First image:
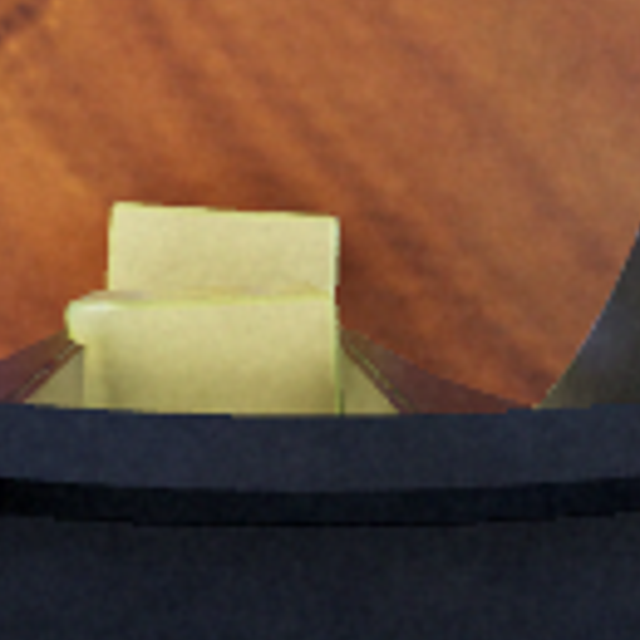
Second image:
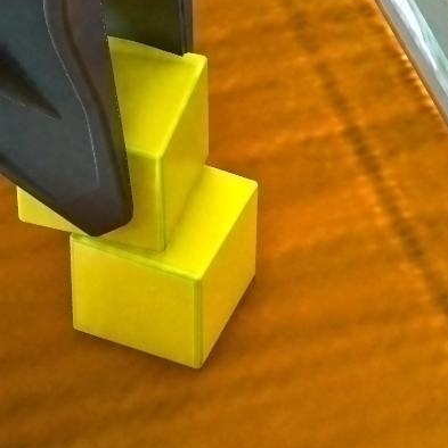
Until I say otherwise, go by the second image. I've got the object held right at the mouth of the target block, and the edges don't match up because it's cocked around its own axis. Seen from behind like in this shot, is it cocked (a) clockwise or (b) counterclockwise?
b

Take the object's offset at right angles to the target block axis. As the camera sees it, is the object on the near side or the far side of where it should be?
the far side

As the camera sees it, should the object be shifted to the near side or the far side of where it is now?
the near side

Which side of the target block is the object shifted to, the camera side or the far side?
The far side, 5 mm.

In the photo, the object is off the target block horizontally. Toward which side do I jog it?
The right side

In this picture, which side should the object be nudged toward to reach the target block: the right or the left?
It should be nudged toward the right.
